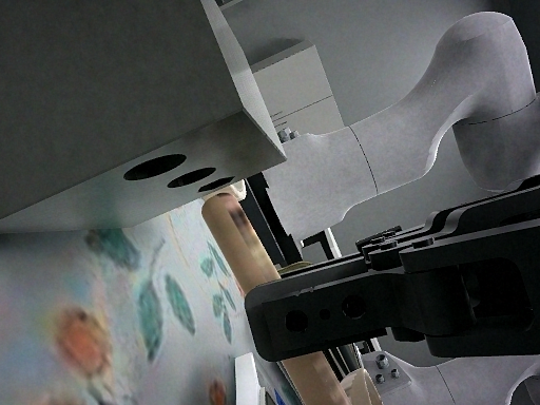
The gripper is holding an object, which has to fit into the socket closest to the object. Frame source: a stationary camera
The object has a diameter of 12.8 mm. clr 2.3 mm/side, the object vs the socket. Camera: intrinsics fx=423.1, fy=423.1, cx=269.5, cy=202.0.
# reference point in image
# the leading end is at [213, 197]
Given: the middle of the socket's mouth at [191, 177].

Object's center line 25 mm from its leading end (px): [250, 263]
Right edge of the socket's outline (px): [216, 168]
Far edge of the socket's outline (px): [194, 182]
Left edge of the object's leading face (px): [199, 204]
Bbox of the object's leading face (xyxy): [199, 189, 227, 204]
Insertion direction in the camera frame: [-0.37, -0.92, 0.09]
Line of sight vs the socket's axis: 78 deg
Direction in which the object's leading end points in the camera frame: [-0.49, -0.86, 0.12]
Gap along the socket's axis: 9.0 mm
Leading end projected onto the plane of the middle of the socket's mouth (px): [204, 172]

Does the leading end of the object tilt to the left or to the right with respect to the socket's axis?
Left

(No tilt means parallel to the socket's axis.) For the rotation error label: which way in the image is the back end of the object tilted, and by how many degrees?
Right, 7°

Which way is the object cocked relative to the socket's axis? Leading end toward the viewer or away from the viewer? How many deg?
2 deg away

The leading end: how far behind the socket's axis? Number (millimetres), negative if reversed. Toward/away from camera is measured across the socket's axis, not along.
-1.6

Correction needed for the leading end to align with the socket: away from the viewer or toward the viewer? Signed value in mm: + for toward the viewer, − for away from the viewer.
-1.6
